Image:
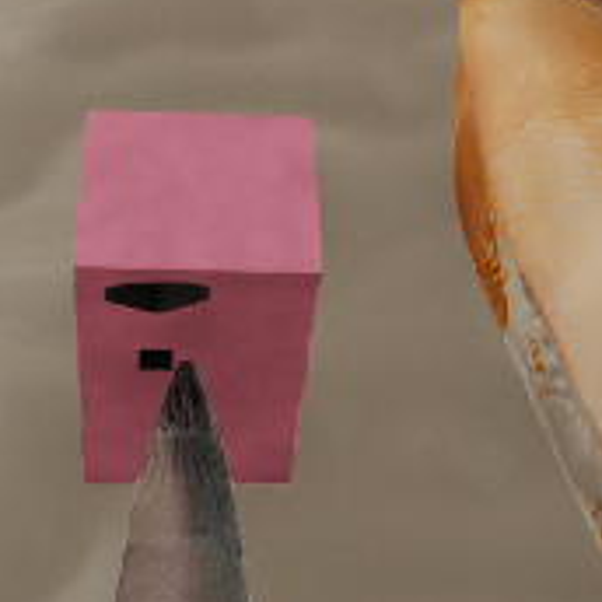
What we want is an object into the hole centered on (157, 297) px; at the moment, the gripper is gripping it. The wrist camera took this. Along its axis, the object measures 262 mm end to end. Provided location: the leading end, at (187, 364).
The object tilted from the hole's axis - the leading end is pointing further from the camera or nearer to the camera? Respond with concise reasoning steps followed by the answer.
If it were straight, the object would be seen about 54° from end-on
It's seen about 33° from end-on
Its tail end leans 54 - 33 = 21° nearer to the camera, so its leading end points further from the camera
Answer: further
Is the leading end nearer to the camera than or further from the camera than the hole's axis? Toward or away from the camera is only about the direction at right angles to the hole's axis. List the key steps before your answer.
Leading end at (187, 364), hole at (157, 297)
Gap along the axis ≈ 7.3 mm
Pushed straight in, it lands at (187, 325)
Its miss has a component of 27.3 px further from the camera
Scale that way ≈ 4.14 px/mm
Offset = 27.3 / 4.14 = 6.6 mm
Answer: further
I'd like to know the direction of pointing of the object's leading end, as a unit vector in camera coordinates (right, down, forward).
[-0.03, -0.43, 0.90]
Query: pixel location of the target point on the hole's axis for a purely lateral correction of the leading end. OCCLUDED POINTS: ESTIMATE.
(155, 337)
